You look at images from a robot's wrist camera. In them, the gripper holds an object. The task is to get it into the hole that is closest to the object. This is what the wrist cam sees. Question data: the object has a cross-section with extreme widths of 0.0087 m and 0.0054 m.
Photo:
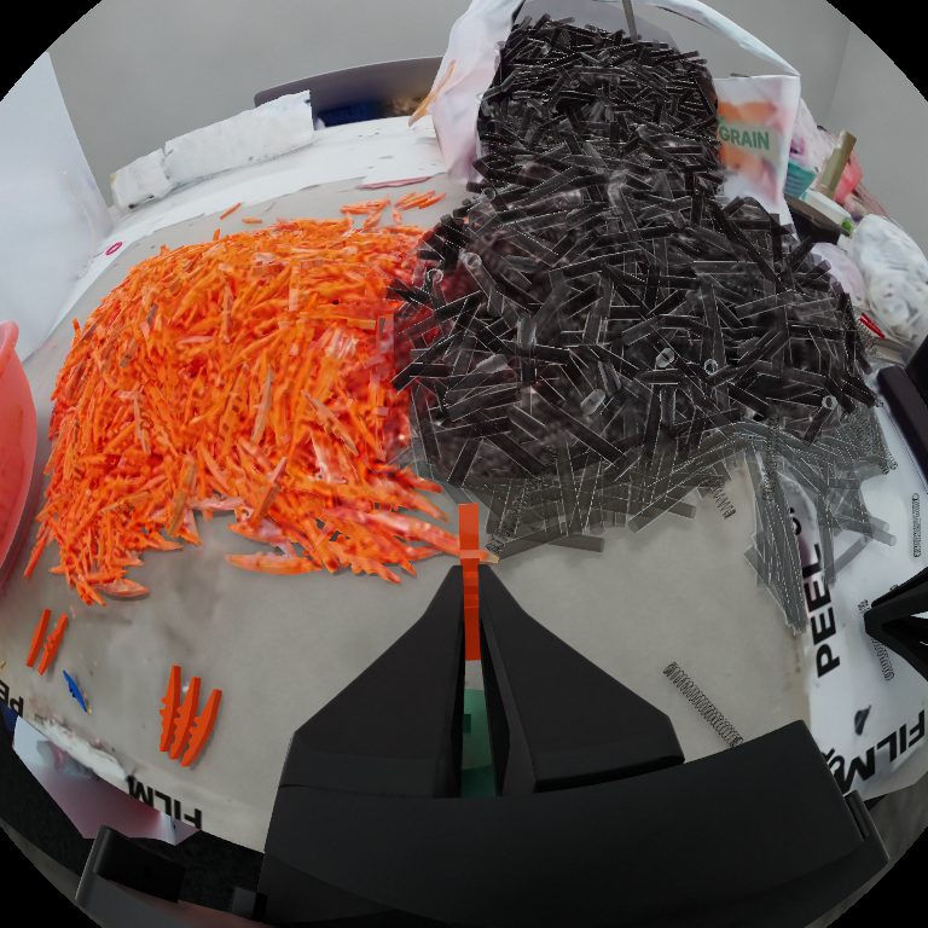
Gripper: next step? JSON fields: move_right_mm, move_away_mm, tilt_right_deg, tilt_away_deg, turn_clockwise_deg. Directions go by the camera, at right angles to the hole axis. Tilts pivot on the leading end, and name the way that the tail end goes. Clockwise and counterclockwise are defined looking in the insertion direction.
{"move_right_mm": -5.4, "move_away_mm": -4.4, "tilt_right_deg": 0, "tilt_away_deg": 6, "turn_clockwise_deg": 1}
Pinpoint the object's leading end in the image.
(472, 659)
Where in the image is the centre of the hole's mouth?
(457, 723)
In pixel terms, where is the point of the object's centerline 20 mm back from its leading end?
(470, 599)
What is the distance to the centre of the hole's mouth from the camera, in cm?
13.4 cm
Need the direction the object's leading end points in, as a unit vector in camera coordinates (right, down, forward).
[0.03, 1.00, 0.05]
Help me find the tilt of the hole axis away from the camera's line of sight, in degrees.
56.9
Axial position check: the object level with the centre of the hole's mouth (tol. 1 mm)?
No
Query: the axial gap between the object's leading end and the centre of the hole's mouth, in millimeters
21
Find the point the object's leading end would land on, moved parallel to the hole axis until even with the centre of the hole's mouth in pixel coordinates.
(474, 715)
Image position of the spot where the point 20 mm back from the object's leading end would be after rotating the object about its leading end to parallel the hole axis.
(470, 597)
